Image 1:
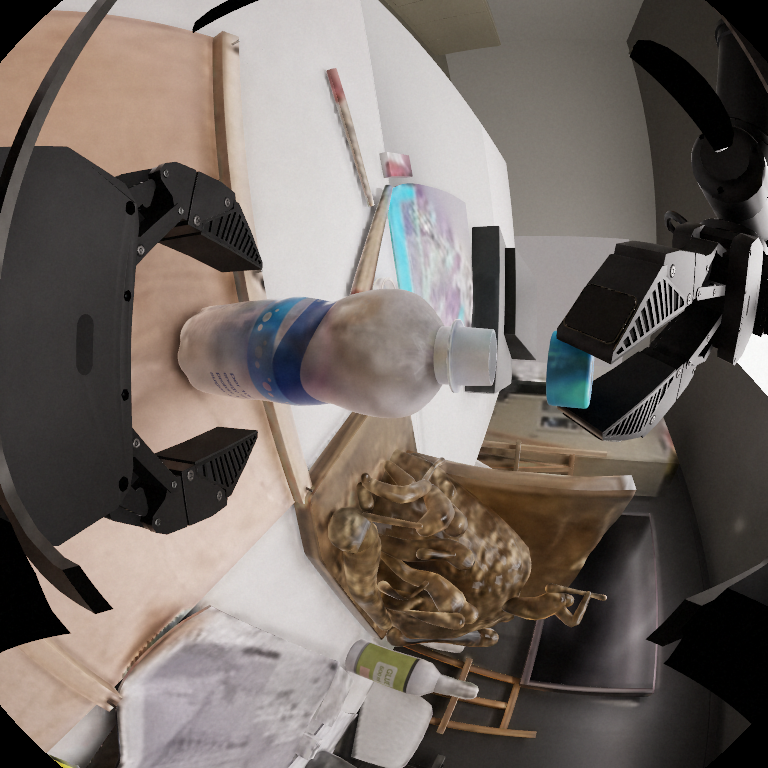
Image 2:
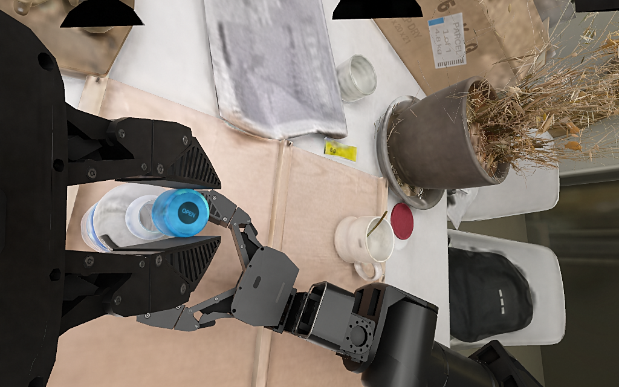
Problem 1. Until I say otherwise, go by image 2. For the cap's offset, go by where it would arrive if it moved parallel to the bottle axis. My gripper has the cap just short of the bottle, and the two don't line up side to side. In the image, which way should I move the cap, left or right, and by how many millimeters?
Left, 5 mm
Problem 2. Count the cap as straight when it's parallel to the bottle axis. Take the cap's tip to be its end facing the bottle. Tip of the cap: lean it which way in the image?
Right
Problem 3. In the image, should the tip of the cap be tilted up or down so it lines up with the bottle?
down
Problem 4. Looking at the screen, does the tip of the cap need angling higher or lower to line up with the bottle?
Lower
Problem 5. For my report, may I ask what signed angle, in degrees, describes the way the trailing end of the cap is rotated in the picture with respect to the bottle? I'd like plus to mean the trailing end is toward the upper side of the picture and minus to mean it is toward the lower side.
-3.6°
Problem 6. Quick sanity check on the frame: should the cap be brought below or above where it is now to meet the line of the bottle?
Below
